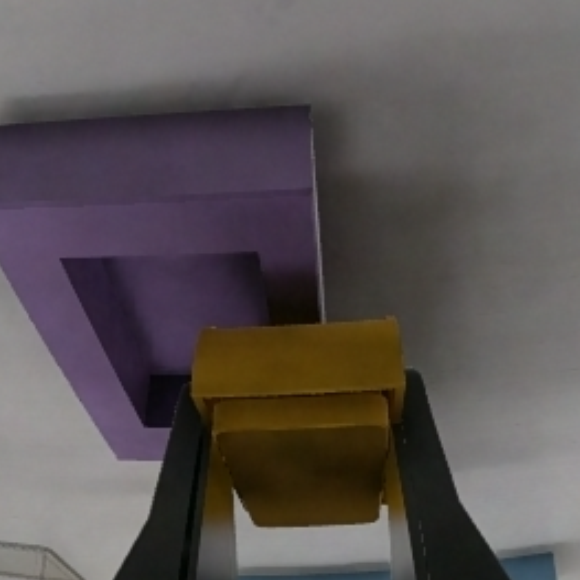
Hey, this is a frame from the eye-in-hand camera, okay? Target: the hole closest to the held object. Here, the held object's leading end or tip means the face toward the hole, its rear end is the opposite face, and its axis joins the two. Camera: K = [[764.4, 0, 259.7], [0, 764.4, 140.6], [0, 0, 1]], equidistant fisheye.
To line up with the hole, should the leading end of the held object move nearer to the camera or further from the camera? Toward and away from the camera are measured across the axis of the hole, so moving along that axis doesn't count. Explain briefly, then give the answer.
Leading end at (306, 370), hole at (190, 357)
Gap along the axis ≈ 1.3 mm
Pushed straight in, it lands at (306, 365)
Its miss has a component of 3.7 px further from the camera
Scale that way ≈ 2.54 px/mm
Offset = 3.7 / 2.54 = 1.5 mm
Answer: Nearer
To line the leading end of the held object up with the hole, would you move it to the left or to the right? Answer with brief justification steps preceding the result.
Leading end at (306, 370), hole at (190, 357)
Gap along the axis ≈ 1.3 mm
Pushed straight in, it lands at (306, 365)
Its miss has a component of 117.3 px to the right
Scale that way ≈ 5.15 px/mm
Offset = 117.3 / 5.15 = 22.8 mm
Answer: Left
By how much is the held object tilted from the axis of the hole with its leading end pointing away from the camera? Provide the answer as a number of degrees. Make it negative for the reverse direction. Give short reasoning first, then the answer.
Leading end at (306, 370)
20 mm back along its center line: (309, 466)
If it were straight, that would be at (308, 464)
The difference has a component of 2.1 px further from the camera
At about 2.08 px/mm, that's 2.1 / 2.08 = 1.0 mm
Its rear end leans asin(1.0 / 20) = 3° that way, so its leading end points nearer to the camera
Answer: -3
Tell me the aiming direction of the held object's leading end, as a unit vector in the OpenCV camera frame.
[0.01, -0.72, 0.69]
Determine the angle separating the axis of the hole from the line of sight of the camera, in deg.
60
